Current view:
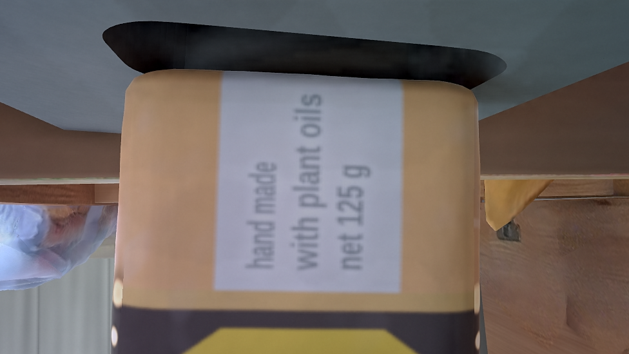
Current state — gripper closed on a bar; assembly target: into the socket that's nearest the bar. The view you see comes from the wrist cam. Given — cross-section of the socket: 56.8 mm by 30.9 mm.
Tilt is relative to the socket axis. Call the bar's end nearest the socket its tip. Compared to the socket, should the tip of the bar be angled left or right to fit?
Right.

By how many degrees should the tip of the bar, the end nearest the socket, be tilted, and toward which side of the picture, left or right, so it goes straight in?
1.5° to the right

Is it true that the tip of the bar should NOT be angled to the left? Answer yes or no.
yes

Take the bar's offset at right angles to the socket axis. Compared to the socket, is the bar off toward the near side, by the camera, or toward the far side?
Toward the far side, 5.5 mm.
